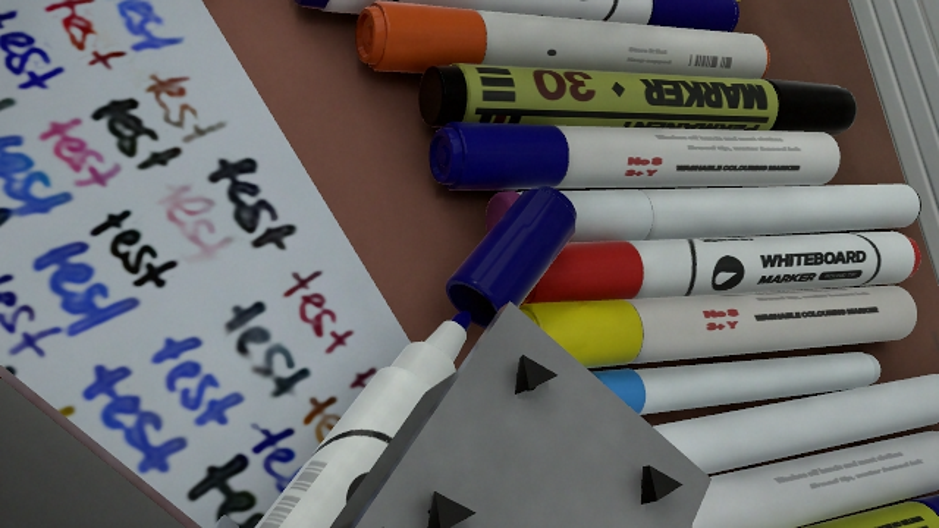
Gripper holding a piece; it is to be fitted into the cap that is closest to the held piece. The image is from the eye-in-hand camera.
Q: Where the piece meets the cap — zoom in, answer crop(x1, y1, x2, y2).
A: crop(370, 240, 560, 430)
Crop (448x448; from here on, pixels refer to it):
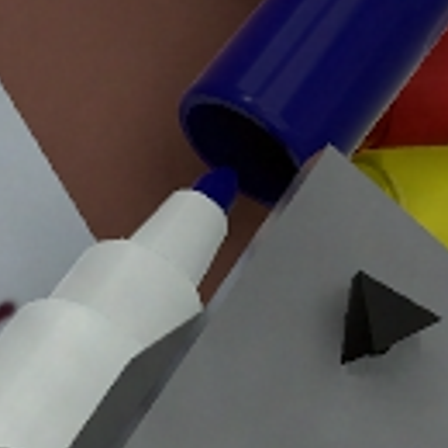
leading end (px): (231, 169)
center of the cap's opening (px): (244, 154)
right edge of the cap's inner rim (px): (299, 199)
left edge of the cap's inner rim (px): (189, 109)
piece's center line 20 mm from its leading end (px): (129, 310)
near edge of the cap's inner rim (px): (264, 129)
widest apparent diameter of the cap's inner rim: 141 px
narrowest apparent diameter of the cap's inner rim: 61 px
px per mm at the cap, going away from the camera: 4.5
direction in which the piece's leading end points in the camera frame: [0.46, -0.60, 0.66]
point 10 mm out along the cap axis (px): (184, 229)
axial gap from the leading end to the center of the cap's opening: 2.0 mm
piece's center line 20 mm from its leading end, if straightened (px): (107, 324)
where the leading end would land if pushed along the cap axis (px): (243, 154)

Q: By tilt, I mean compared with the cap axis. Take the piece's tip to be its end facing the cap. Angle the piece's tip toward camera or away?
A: toward

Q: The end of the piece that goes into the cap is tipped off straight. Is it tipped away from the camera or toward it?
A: away

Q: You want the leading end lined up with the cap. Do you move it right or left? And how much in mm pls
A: 0.0 mm

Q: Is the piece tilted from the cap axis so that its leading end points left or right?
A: left

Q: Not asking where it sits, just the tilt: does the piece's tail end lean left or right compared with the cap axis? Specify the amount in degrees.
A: 2 deg right
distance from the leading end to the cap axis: 0.2 mm
